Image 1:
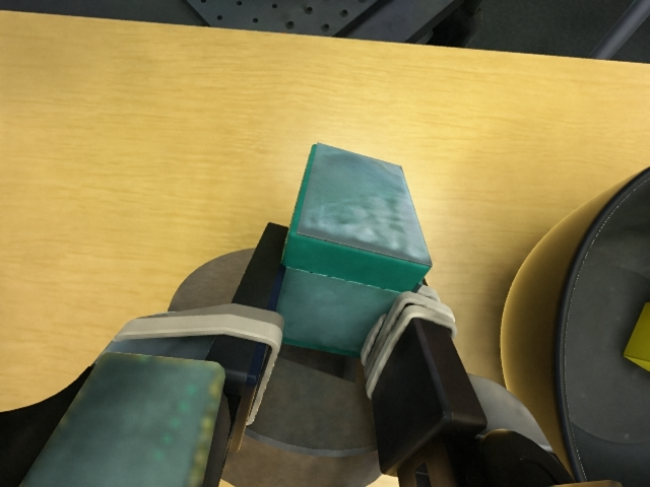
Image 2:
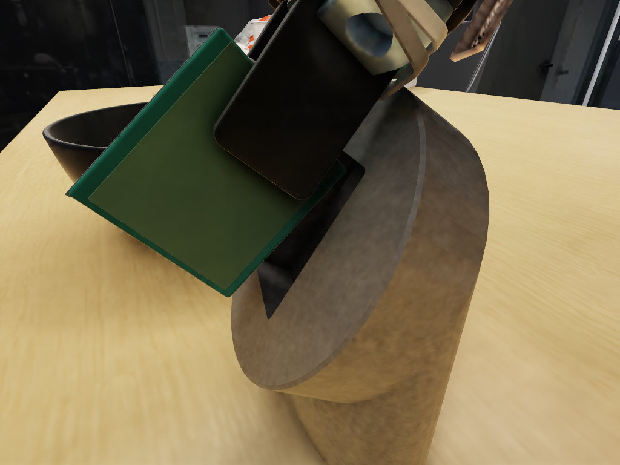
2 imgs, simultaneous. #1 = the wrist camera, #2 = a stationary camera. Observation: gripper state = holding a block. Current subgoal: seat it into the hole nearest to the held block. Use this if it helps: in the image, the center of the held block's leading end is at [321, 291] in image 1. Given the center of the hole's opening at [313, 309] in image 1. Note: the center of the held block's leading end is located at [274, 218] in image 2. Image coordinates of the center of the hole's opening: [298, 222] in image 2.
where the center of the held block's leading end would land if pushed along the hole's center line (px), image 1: [315, 307]
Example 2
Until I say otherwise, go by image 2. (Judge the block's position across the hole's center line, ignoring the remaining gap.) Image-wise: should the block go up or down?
Up
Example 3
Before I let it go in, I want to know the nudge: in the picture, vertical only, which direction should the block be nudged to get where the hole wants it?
Up
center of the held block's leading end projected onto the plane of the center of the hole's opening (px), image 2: [295, 227]
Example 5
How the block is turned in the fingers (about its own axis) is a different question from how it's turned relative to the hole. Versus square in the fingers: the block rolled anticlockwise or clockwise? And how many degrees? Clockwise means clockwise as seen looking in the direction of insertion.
1° anticlockwise
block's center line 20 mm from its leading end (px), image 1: [339, 245]
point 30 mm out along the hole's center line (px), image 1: [342, 224]
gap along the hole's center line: 6.4 mm
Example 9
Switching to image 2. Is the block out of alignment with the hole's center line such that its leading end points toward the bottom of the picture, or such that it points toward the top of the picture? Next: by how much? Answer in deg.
16° down
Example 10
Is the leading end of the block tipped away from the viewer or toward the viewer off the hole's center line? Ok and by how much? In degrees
4° away
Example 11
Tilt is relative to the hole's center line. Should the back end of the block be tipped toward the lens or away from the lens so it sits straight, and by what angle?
Away from the lens, 4°
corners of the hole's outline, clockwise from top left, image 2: [325, 137], [367, 169], [268, 321], [253, 257]
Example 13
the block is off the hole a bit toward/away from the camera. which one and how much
away, 1.0 mm
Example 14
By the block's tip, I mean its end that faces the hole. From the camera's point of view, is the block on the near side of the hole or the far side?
The far side.
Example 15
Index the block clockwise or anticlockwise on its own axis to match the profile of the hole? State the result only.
clockwise
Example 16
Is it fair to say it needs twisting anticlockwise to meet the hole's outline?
No
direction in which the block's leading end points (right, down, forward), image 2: [0.65, 0.59, 0.48]
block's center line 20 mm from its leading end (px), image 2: [213, 164]
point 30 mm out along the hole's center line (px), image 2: [187, 171]
